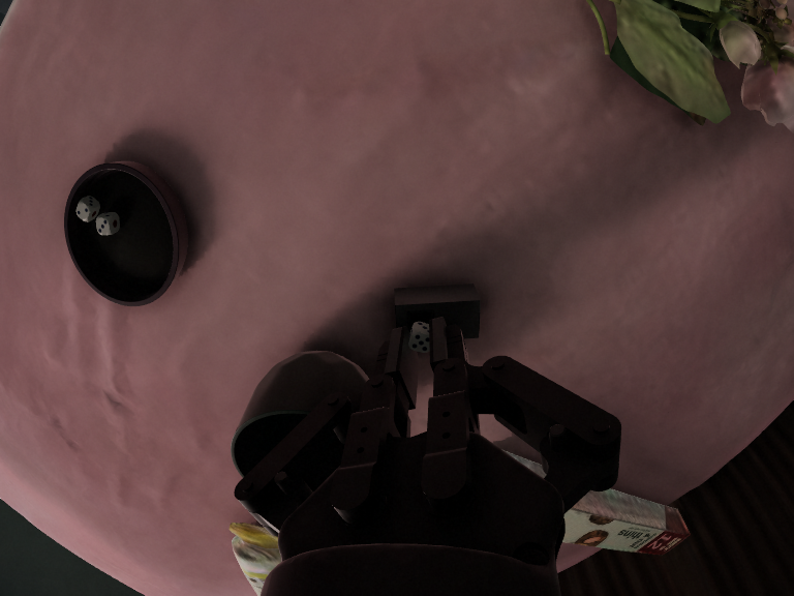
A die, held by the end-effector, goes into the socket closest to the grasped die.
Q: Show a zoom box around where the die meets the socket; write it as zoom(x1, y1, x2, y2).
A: zoom(360, 250, 470, 360)
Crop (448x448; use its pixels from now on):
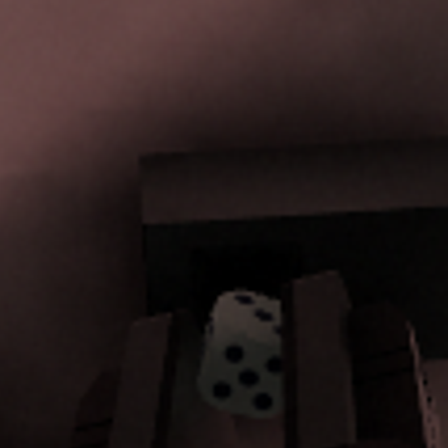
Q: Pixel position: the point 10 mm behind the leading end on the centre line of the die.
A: (249, 374)
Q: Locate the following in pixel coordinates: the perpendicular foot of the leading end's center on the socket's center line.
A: (252, 329)
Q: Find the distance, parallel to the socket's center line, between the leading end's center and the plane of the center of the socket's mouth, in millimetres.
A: 8.5 mm
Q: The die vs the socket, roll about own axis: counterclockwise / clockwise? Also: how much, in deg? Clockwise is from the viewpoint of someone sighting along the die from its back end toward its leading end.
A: Clockwise, 18°
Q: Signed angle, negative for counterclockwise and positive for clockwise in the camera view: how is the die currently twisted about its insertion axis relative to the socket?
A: 18°
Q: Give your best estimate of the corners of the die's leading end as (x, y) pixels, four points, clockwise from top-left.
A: (221, 281), (307, 305), (281, 379), (196, 356)
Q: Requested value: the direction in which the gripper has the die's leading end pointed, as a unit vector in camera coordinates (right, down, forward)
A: [0.09, -0.42, 0.90]
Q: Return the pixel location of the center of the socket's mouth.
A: (246, 293)
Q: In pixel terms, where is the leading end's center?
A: (251, 331)
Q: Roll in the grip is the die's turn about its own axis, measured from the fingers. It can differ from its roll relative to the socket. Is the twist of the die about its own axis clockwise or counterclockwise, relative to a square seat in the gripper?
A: Clockwise
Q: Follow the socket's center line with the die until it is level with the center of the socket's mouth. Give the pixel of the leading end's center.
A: (246, 295)
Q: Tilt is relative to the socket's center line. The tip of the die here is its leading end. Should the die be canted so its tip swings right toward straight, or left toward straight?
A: Left
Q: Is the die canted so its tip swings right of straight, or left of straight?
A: Right
